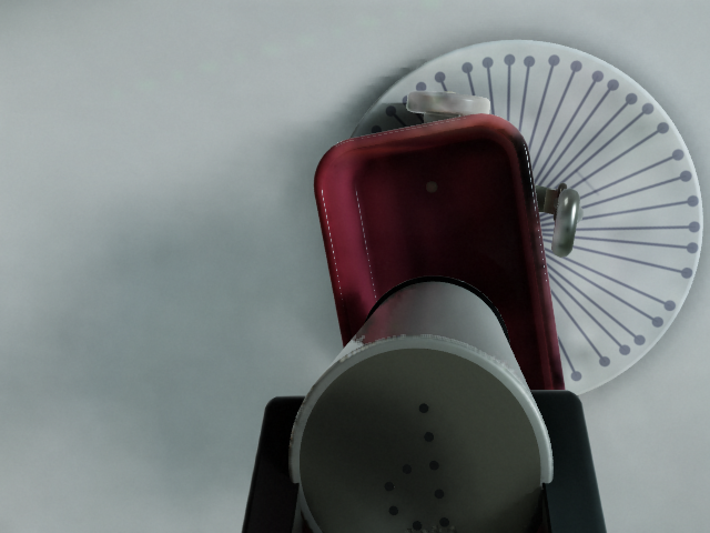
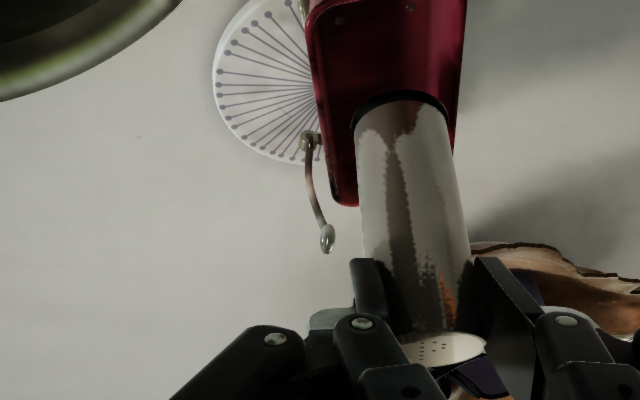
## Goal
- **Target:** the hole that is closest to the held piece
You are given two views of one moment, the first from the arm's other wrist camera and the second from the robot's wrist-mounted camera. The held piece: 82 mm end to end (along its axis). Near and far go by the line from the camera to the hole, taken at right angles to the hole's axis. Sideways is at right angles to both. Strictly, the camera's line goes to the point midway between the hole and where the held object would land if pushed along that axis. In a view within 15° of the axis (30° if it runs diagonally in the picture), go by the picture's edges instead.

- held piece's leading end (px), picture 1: (434, 349)
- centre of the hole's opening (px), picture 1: (445, 343)
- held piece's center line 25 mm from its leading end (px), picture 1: (430, 371)
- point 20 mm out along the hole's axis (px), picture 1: (435, 368)
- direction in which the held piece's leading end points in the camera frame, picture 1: [0.13, -0.06, 0.99]
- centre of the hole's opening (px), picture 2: (389, 115)
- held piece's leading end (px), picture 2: (398, 122)
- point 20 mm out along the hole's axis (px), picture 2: (402, 156)
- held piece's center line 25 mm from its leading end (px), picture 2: (406, 180)
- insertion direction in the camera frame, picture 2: [-0.14, -0.78, 0.61]
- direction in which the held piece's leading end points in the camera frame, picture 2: [-0.03, -0.84, 0.54]
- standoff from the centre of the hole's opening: 4 mm
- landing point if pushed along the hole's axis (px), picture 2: (396, 114)
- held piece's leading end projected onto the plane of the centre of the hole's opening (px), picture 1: (436, 344)
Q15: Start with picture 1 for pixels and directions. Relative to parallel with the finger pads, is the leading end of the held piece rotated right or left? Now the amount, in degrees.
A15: 1.0° right
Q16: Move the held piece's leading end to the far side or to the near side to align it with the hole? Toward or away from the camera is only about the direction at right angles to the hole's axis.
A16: near side
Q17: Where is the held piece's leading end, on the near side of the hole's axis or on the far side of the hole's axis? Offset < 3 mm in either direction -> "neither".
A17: neither
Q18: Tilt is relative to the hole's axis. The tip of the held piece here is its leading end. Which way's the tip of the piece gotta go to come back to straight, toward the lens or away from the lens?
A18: Toward
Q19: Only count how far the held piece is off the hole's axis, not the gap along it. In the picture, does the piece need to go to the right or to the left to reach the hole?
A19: It needs to go to the right.
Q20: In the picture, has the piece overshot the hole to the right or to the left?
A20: It has overshot to the left.
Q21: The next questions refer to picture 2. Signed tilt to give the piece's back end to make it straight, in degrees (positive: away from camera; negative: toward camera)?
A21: -3.1°
